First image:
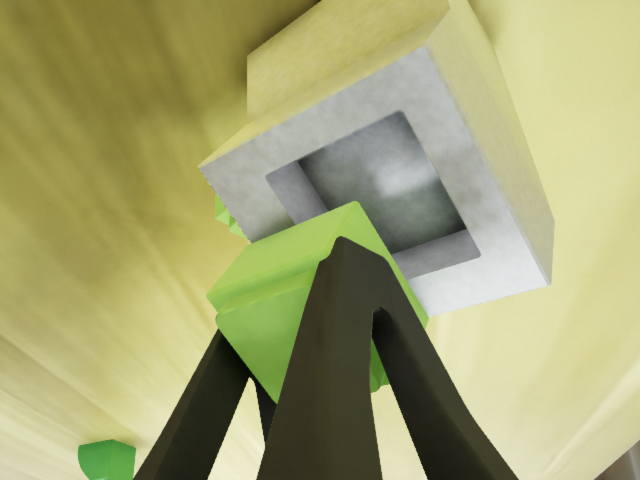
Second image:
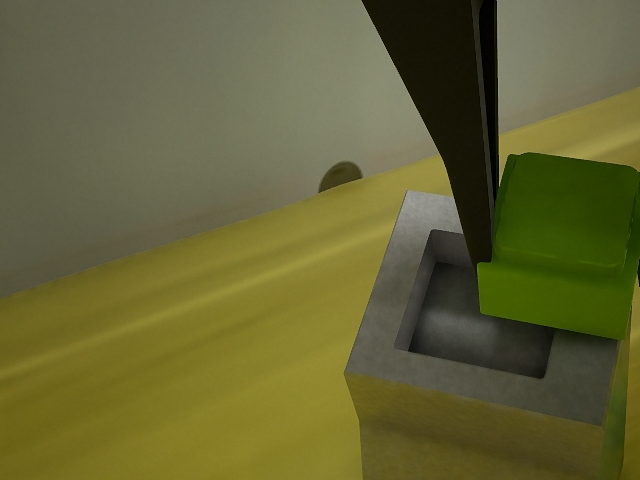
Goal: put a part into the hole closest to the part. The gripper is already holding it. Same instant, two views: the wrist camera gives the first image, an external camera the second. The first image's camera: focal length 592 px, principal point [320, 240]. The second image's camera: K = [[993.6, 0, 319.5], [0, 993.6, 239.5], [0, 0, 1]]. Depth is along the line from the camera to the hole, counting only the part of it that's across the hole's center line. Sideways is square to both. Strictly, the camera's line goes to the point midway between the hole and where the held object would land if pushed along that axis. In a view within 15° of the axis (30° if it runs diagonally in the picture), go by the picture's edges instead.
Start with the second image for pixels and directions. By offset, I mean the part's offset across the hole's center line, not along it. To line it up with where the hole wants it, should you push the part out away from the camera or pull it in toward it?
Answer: Pull in
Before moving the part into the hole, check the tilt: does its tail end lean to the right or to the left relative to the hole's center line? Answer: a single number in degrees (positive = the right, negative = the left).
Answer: 0
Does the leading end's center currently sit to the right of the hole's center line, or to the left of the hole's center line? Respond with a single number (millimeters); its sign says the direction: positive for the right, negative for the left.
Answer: 17.9
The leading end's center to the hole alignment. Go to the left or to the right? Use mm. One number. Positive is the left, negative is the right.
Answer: 17.9
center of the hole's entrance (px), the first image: [369, 214]
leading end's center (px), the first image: [334, 281]
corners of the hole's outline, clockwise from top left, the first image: [263, 175], [401, 108], [482, 256], [344, 299]
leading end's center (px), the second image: [563, 268]
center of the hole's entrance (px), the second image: [484, 299]
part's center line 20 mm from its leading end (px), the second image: [566, 216]
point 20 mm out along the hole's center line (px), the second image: [480, 250]
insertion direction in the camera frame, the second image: [0.17, 0.57, 0.80]
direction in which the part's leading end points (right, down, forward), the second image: [0.17, 0.57, 0.80]
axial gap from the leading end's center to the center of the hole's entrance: 0.8 mm
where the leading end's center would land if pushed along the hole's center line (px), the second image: [563, 270]
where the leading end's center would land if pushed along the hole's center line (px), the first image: [336, 279]
